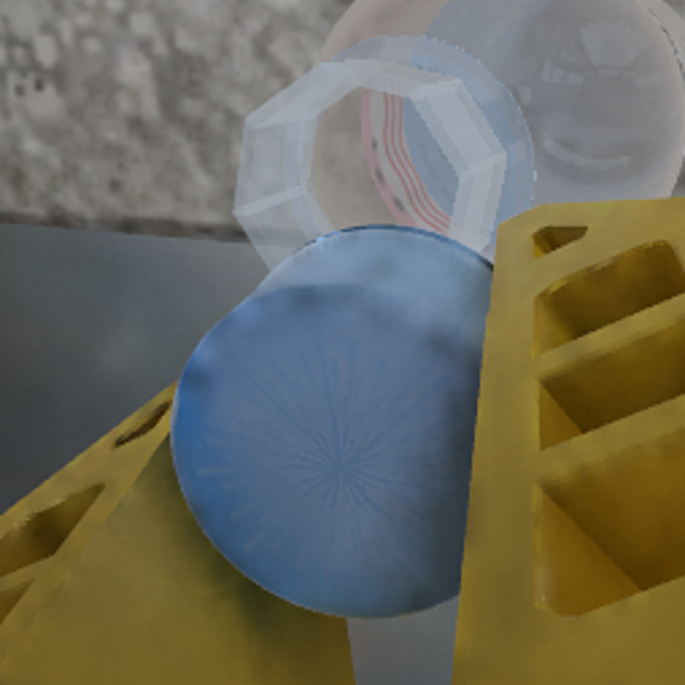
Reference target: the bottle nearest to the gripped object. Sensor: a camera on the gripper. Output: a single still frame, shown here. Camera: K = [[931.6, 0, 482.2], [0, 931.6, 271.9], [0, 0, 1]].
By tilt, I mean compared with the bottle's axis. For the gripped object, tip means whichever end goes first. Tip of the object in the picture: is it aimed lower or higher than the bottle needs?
higher

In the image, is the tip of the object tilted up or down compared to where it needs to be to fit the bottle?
up

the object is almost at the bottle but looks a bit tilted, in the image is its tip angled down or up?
its tip is angled up.

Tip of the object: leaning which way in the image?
Left

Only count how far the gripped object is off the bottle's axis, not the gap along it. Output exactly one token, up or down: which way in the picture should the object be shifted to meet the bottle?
up

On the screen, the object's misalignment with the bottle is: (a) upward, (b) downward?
(b) downward

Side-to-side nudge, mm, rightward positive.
-6.1 mm

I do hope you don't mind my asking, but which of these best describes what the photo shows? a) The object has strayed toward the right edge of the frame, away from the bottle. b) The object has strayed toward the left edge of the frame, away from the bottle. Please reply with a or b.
a
